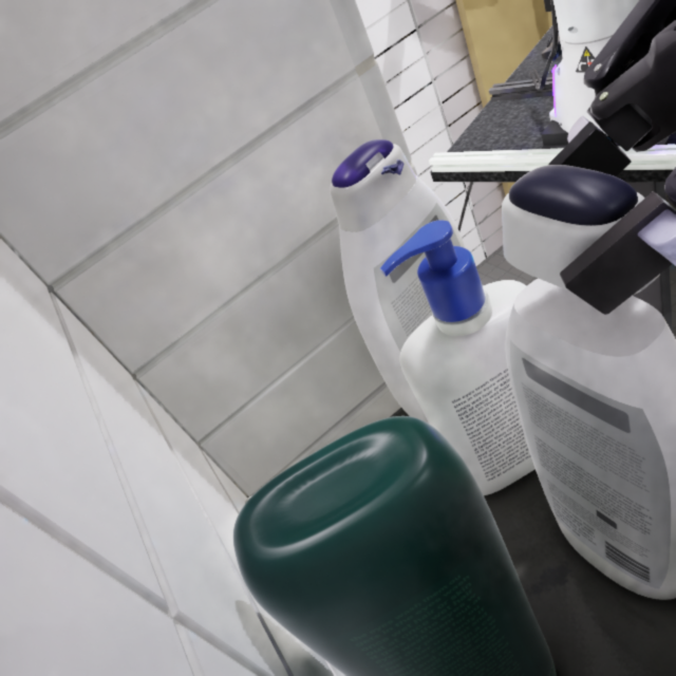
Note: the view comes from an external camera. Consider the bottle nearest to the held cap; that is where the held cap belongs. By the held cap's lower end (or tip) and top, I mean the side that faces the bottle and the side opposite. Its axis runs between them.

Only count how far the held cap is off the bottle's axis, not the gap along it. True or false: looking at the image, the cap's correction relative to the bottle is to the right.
False

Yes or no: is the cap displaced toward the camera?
No

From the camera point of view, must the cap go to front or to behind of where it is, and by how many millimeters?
To front, 1.7 mm

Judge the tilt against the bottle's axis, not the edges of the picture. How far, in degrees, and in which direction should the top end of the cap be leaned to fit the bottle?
2° to the left

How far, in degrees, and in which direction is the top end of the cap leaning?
2° to the right

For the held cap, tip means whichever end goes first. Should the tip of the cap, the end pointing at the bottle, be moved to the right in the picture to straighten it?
Yes

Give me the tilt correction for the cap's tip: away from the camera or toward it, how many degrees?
Away from the camera, 2°

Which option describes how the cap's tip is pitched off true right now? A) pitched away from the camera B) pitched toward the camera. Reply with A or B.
B

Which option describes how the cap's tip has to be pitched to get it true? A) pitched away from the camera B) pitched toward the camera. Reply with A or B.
A
